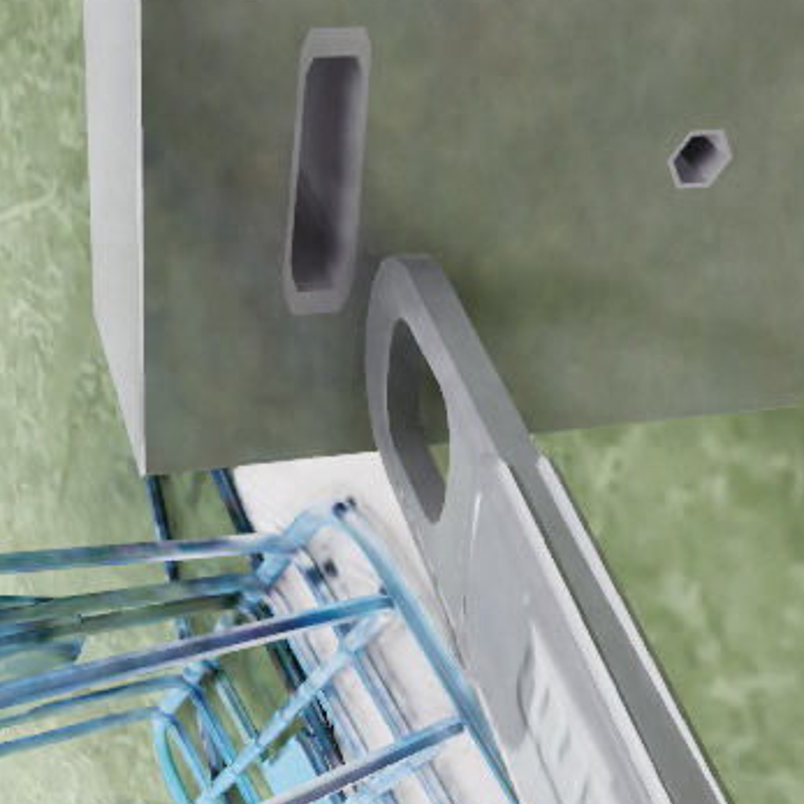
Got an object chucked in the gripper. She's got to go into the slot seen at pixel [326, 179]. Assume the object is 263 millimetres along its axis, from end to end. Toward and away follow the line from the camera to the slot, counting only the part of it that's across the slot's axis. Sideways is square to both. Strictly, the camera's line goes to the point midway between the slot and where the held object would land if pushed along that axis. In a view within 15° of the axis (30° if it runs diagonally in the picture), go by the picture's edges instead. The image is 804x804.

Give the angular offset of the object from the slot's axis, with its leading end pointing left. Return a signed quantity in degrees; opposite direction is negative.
-2
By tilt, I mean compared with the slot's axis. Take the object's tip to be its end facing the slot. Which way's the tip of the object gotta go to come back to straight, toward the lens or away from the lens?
Toward
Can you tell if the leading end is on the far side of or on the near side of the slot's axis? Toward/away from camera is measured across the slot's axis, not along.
far side
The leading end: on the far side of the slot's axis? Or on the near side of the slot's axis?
far side
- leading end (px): (383, 314)
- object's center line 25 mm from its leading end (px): (447, 451)
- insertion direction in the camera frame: [-0.28, -0.64, 0.72]
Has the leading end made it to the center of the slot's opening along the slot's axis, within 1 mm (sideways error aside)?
yes
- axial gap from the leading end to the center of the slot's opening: 1 mm
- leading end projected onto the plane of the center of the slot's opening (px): (381, 310)
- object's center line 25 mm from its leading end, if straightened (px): (459, 453)
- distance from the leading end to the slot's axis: 17 mm
